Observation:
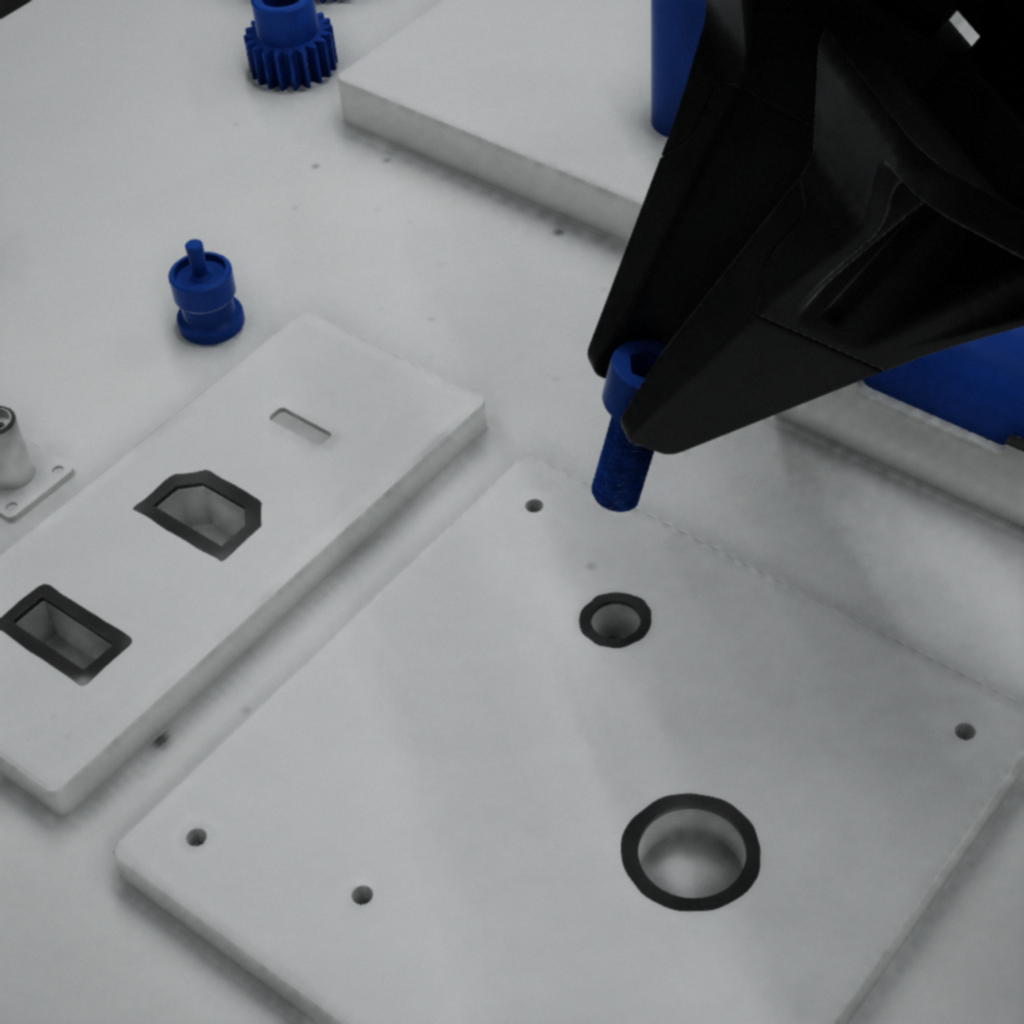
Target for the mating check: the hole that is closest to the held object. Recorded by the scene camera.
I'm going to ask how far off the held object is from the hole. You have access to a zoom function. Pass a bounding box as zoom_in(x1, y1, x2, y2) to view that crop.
zoom_in(510, 440, 780, 710)
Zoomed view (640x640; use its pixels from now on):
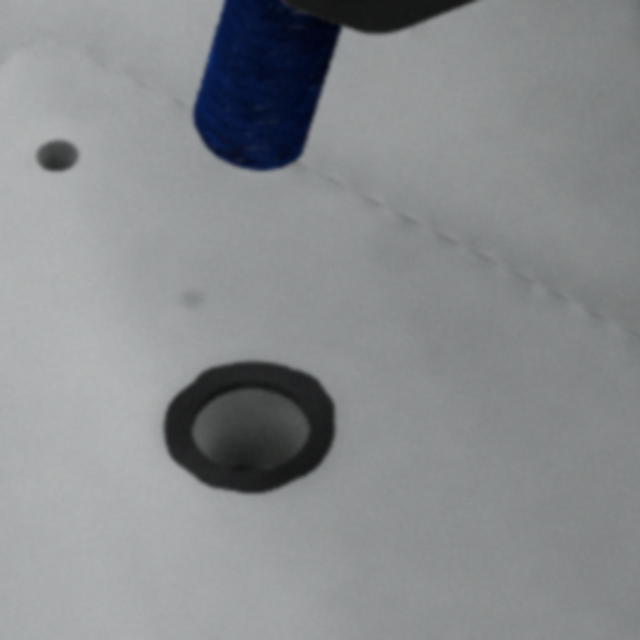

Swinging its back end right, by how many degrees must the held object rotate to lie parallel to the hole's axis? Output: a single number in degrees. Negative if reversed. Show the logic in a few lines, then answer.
Leading end at (248, 130)
10 mm back along its center line: (277, 27)
If it were straight, that would be at (245, 29)
The difference has a component of 31.6 px right
At about 14.61 px/mm, that's 31.6 / 14.61 = 2.2 mm
Its back end leans asin(2.2 / 10) = 13° that way, so its leading end points left
Answer: -13

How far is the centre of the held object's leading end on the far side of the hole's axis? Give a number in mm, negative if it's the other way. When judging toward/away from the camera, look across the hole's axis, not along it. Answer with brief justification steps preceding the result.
Leading end at (248, 130), hole at (250, 425)
Gap along the axis ≈ 29.2 mm
Pushed straight in, it lands at (256, 397)
Its miss has a component of 27.9 px farther from the camera
Scale that way ≈ 10.25 px/mm
Offset = 27.9 / 10.25 = 2.7 mm
Answer: 2.7

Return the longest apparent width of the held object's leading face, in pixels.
118

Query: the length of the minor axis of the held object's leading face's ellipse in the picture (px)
80

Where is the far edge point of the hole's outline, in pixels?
(249, 380)

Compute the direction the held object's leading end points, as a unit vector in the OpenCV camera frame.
[-0.16, 0.70, 0.69]
